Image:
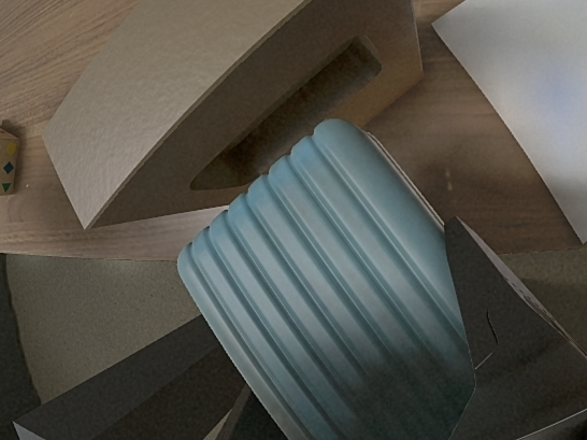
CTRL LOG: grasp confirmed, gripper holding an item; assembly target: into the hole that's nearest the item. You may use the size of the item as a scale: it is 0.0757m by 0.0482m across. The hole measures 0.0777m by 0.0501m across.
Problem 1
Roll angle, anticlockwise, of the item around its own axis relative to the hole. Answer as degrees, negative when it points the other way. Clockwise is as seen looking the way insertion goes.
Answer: -1
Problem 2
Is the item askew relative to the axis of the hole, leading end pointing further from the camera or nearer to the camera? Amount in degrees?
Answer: Further, 8°
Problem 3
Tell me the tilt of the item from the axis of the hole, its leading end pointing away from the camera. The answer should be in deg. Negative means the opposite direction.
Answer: +8
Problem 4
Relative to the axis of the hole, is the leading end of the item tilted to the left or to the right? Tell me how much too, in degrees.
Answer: Right, 1°
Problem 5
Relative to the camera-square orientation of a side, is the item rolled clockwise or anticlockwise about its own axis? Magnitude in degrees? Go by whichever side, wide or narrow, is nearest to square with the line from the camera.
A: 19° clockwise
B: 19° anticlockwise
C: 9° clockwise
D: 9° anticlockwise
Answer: B
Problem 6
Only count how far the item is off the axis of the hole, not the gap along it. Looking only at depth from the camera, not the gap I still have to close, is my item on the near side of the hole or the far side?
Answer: It's on the near side.
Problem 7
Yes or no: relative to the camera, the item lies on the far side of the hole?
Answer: No
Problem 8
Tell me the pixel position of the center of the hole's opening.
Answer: [292, 122]
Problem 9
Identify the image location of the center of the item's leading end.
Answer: [272, 190]
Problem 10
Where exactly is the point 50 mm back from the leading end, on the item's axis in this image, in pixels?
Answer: [359, 314]
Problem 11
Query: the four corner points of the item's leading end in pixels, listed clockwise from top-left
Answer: [177, 247], [324, 113], [359, 140], [238, 243]
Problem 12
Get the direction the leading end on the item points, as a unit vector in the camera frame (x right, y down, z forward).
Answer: [-0.58, -0.78, 0.23]
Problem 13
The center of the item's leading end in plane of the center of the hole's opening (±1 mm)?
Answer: No
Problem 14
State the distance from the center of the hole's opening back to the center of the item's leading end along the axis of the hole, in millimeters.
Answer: 16 mm
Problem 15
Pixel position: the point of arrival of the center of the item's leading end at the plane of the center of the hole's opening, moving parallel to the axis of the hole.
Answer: [246, 153]
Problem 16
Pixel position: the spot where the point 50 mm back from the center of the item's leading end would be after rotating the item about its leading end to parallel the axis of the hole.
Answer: [362, 310]
